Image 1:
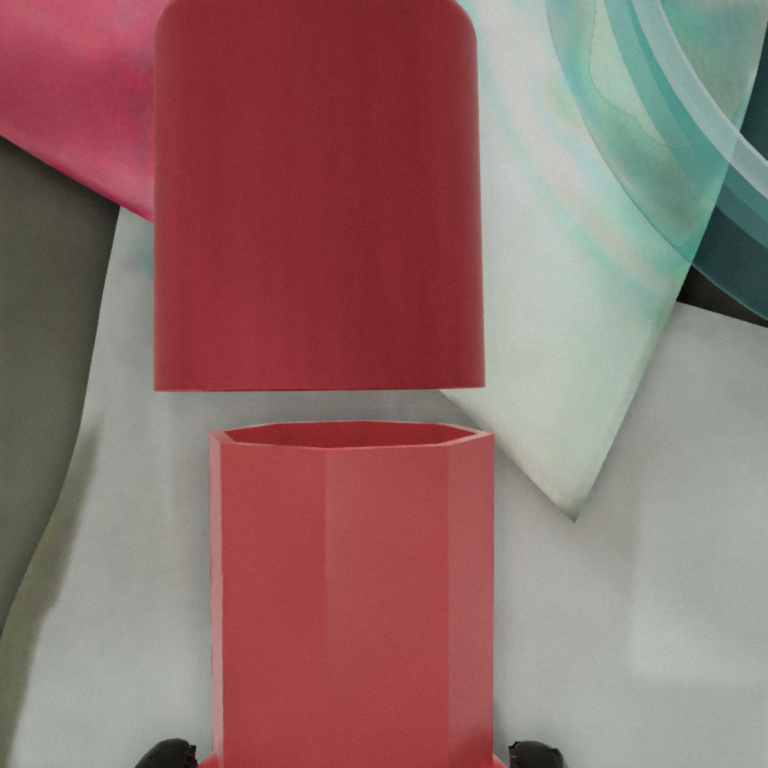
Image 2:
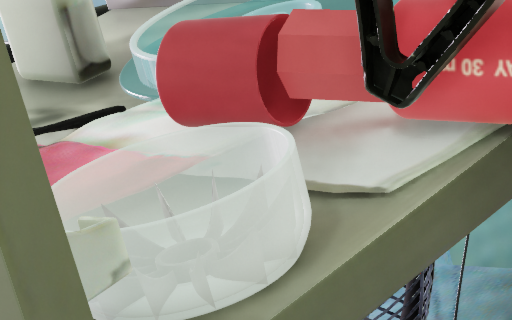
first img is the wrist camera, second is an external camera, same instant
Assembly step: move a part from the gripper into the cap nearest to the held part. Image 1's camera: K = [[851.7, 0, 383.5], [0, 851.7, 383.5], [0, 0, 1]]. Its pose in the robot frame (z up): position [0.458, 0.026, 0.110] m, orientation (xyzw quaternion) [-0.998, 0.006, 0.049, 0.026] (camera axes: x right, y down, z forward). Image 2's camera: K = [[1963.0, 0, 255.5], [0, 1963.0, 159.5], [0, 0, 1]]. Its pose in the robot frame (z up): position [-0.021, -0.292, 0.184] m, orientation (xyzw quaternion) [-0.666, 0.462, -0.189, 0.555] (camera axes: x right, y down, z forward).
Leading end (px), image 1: (349, 432)
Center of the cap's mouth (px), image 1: (321, 389)
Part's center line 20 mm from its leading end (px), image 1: (349, 631)
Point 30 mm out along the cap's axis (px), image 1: (325, 679)
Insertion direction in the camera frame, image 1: [-0.01, -1.00, 0.01]
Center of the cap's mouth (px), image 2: (286, 70)
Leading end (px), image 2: (301, 54)
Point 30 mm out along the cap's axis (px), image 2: (373, 67)
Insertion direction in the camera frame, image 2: [-0.83, 0.00, 0.55]
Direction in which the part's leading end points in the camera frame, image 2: [-0.84, -0.06, 0.54]
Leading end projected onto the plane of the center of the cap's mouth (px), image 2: (288, 54)
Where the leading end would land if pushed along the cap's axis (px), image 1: (348, 388)
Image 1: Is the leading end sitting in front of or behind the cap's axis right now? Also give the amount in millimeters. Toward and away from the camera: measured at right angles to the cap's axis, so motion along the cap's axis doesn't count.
In front, 4.2 mm
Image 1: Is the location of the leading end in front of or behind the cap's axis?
In front
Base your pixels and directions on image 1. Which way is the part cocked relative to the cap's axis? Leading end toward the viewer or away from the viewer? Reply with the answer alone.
Toward
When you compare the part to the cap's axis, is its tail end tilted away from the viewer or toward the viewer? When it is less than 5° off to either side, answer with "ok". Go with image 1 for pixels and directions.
ok
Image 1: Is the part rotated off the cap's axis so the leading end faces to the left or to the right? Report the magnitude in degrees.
Right, 1°
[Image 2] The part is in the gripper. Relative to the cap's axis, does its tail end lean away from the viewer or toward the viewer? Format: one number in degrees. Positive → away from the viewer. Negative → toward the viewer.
0
